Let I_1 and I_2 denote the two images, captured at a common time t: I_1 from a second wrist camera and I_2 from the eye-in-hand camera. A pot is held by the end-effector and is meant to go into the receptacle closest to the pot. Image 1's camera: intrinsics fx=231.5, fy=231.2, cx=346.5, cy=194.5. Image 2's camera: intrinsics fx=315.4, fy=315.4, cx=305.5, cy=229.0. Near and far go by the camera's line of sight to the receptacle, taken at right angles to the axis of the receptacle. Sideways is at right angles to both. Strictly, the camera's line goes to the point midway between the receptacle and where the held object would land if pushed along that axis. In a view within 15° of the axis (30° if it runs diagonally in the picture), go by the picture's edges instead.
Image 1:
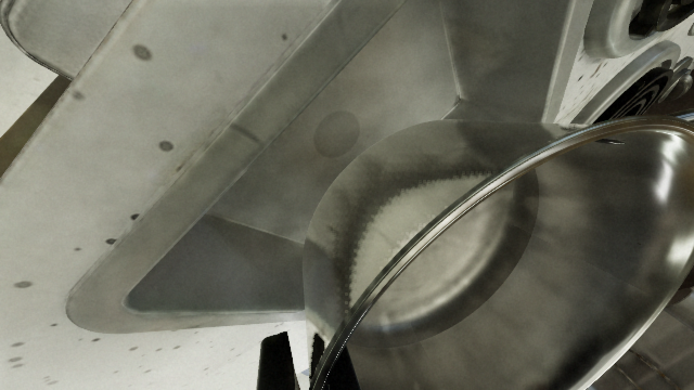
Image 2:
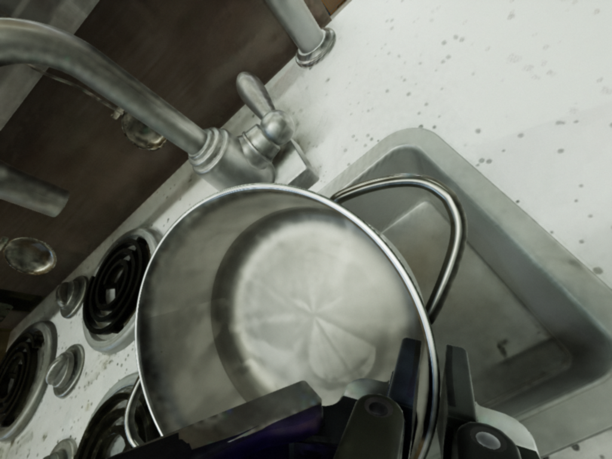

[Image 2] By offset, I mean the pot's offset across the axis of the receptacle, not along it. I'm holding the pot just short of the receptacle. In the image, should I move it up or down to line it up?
down
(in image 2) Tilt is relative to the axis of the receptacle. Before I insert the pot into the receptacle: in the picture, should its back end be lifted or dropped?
Lifted
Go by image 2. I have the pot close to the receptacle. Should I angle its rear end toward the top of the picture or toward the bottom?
Top
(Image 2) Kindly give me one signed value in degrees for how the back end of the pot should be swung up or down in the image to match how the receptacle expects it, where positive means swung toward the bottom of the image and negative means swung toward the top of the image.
-20°
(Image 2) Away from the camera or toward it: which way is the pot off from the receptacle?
toward
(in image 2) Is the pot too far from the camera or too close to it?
Too close to the camera, by 5.7 mm.
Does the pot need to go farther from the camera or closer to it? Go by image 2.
Farther from the camera, by 5.7 mm.
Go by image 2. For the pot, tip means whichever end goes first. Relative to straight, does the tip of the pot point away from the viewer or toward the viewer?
away
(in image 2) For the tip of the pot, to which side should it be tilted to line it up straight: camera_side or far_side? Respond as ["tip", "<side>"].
["tip", "camera_side"]
